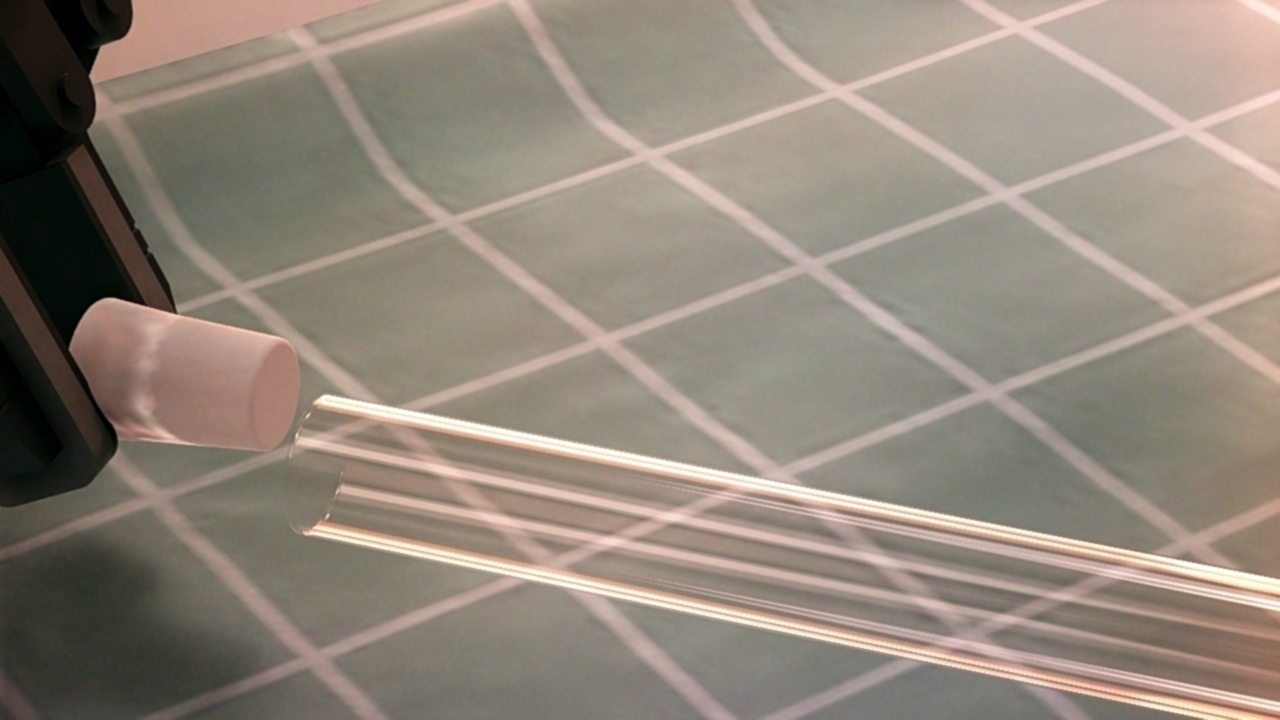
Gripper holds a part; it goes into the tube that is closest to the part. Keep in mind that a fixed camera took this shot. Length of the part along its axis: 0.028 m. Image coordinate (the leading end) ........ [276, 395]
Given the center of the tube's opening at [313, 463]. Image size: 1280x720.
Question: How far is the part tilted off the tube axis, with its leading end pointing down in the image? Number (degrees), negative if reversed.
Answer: -2

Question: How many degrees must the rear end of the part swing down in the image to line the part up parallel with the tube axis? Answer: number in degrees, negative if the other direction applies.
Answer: -2

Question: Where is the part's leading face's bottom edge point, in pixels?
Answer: [267, 452]

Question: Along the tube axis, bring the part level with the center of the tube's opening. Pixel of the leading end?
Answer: [322, 404]

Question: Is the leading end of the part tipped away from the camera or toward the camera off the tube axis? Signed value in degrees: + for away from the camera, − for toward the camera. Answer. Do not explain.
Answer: -1

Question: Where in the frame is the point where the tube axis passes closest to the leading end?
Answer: [268, 454]

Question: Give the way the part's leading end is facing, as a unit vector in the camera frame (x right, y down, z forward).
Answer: [0.93, 0.14, -0.33]

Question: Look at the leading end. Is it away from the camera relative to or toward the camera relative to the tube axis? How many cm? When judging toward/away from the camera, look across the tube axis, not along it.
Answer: 0.10 cm toward

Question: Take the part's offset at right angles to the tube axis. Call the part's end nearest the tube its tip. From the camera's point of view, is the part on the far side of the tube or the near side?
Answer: The near side
